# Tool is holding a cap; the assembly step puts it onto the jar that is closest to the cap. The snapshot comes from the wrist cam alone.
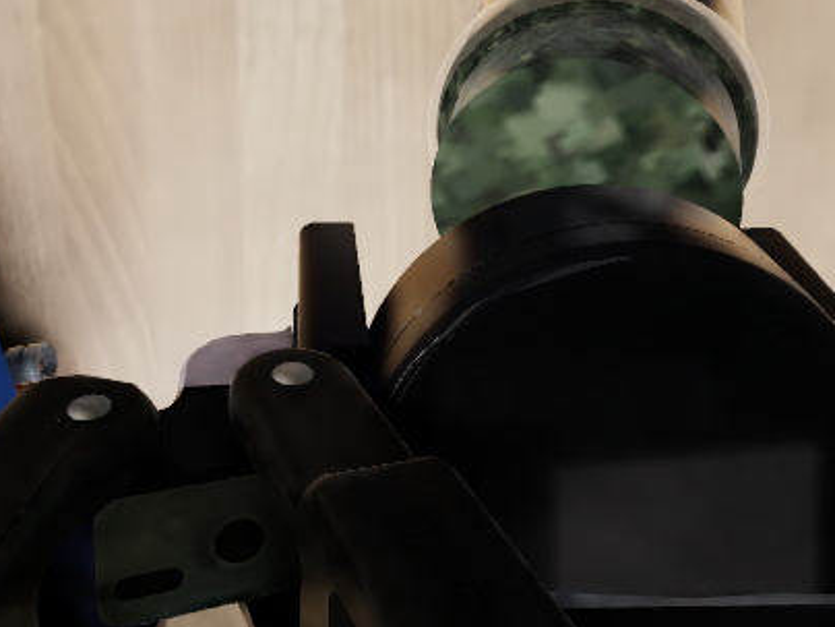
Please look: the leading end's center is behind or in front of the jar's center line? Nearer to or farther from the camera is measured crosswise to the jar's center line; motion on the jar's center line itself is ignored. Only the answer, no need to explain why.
Behind

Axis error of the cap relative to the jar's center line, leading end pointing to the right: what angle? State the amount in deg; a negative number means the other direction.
-14

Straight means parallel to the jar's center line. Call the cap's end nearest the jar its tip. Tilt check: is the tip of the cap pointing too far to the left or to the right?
left

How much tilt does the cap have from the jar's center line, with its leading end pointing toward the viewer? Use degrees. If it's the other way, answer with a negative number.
-13

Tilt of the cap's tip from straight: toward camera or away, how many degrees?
Away, 13°

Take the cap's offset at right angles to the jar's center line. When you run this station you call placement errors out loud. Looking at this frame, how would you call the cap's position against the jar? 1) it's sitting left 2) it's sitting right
2

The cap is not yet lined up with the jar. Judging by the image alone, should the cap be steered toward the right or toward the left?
Toward the left

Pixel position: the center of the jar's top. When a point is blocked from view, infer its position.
(581, 202)

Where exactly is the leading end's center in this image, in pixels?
(581, 404)

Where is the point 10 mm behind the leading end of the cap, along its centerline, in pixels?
(601, 447)

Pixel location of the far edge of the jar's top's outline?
(564, 329)

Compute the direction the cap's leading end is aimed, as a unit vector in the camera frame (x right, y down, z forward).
[0.01, -0.30, 0.95]

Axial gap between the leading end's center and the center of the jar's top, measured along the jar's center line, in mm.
41 mm

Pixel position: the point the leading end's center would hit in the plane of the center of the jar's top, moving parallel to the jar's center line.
(604, 224)

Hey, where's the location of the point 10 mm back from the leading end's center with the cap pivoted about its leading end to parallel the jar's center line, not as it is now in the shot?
(574, 463)
